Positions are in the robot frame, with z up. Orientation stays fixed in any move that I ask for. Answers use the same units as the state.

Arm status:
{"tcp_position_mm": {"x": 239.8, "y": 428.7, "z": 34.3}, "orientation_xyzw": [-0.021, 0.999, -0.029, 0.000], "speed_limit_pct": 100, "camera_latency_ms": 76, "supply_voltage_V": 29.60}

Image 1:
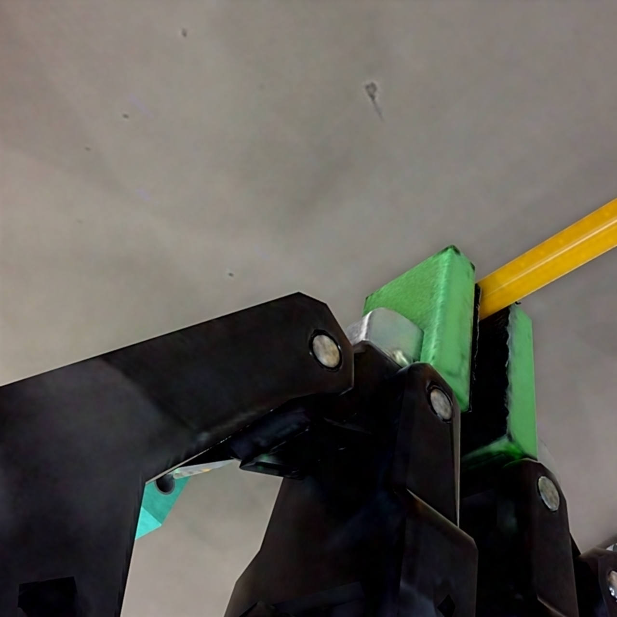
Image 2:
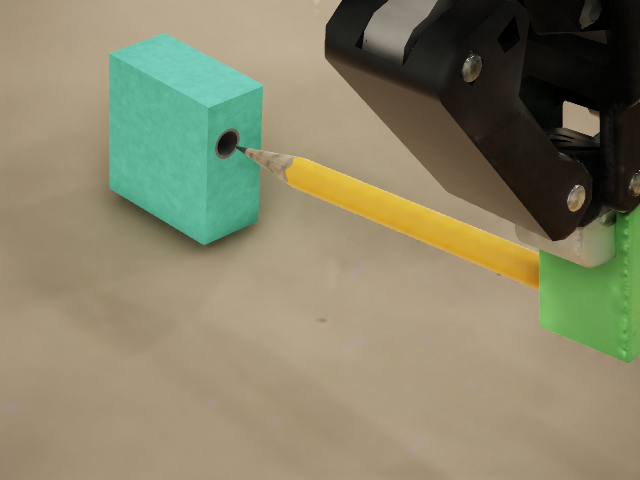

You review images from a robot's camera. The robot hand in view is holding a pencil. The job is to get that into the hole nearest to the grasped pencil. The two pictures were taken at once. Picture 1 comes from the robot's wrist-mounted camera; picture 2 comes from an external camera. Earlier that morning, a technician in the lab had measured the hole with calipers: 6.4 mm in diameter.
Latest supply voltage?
29.60 V
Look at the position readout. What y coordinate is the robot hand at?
428.7
